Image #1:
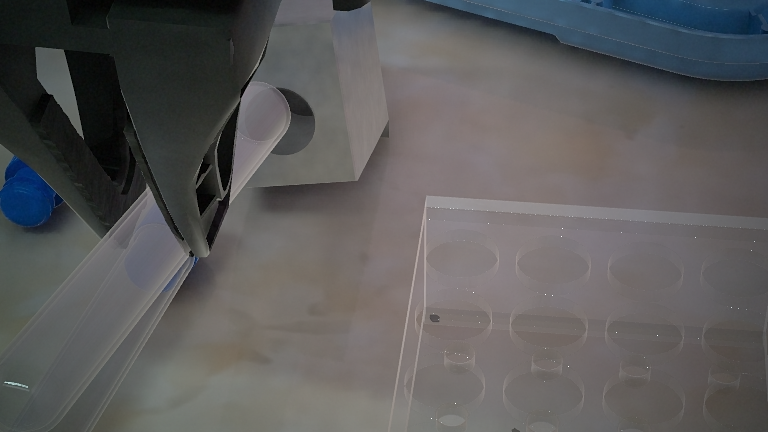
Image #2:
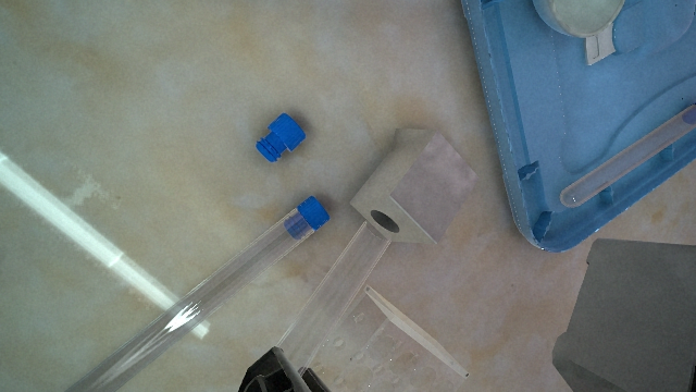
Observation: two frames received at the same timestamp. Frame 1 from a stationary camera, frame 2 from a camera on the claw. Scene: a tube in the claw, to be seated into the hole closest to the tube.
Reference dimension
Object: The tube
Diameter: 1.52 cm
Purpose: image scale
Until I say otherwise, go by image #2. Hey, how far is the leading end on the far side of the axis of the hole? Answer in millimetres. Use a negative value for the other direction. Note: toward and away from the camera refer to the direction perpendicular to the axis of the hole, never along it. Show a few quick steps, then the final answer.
Image #2: leading end at (377, 231), hole at (384, 221)
Image #1: leading end at (258, 113), hole at (279, 121)
Let g be the gap along the axis, d the offset away from image #2's camera, and s the offset to the right in image #2
s ≈ 0.1 mm
In image #2 it looks 5.5 mm out along the axis: 0.94 g + 0.34 d = 5.5
In image #1 it looks -5.1 mm across the axis (right is positive): 0.9 d + 0.44 s = -5.1
Solving: g = 7.9 mm, d = -5.7 mm
=> -5.7

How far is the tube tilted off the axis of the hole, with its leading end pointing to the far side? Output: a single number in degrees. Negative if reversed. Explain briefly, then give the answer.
If it were straight, the tube would be seen about 72° from end-on
It's seen about 69° from end-on
Its tail end leans 72 - 69 = 3° to the near side, so its leading end points to the far side
=> 3

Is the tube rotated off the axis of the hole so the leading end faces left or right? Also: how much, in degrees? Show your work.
Leading end at (377, 231)
50 mm back along its center line: (311, 327)
If it were straight, that would be at (309, 325)
The difference has a component of 2.8 px right
At about 2.5 px/mm, that's 2.8 / 2.5 = 1.1 mm
Its tail end leans asin(1.1 / 50) = 1° that way, so its leading end points left
=> 1° left
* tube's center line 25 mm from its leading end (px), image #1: (228, 148)
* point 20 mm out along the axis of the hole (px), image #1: (258, 154)
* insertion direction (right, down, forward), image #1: [0.19, -0.41, 0.89]
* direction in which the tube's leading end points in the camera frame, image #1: [0.19, -0.36, 0.91]
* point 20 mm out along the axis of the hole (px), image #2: (360, 254)
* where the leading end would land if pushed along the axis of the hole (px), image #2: (387, 218)
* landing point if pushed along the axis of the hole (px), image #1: (266, 100)

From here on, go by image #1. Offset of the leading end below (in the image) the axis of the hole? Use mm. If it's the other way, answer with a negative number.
-4.9

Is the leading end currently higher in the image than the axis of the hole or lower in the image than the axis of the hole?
higher
